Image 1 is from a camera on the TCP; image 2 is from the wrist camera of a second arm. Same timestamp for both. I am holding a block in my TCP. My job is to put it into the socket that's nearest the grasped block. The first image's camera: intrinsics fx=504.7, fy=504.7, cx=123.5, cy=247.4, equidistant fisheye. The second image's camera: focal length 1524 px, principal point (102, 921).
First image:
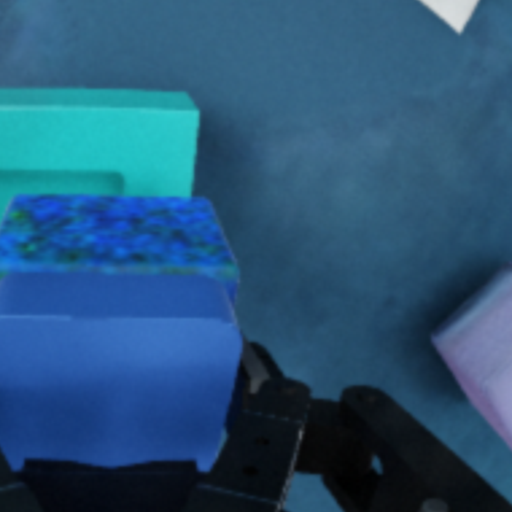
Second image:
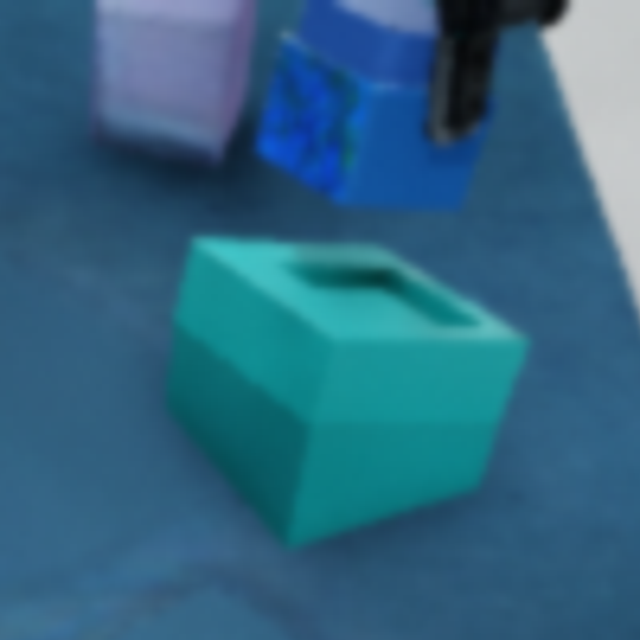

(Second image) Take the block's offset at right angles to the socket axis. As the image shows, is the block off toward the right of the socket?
No

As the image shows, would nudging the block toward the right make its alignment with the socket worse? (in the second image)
No

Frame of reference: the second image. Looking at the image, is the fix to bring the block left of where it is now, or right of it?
The fix is to bring it right.

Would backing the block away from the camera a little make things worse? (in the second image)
Yes

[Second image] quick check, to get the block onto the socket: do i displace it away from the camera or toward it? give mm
toward the camera, 16 mm

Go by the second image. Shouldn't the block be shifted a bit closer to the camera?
Yes
